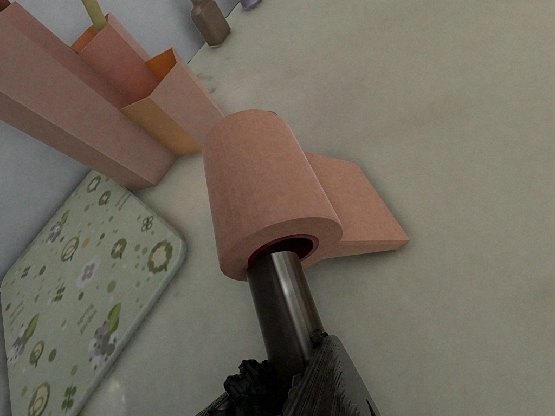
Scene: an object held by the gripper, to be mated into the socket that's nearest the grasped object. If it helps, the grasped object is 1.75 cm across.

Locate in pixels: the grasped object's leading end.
(272, 265)
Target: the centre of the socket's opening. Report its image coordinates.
(284, 254)
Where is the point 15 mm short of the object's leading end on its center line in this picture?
(287, 313)
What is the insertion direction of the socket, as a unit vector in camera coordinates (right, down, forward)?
[-0.28, -0.78, 0.56]
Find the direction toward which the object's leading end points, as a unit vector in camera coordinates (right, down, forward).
[-0.29, -0.77, 0.57]
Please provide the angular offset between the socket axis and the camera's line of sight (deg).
67
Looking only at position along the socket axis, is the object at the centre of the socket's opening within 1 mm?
Yes
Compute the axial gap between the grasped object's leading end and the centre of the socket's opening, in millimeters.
0.3
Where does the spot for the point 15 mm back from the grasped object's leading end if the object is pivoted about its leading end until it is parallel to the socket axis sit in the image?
(286, 313)
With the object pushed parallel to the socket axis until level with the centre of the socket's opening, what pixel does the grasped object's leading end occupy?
(272, 264)
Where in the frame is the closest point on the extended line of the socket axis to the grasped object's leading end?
(284, 255)
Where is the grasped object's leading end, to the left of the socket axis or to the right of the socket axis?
Left
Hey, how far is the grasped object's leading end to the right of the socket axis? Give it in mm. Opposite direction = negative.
-4.5
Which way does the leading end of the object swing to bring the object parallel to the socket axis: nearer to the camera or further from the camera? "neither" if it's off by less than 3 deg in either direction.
neither
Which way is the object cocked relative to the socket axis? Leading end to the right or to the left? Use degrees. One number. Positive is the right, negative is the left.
-1
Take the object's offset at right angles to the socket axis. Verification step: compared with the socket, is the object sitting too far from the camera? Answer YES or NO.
YES
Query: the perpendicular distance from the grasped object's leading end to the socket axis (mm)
6.6
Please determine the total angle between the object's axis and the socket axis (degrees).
1
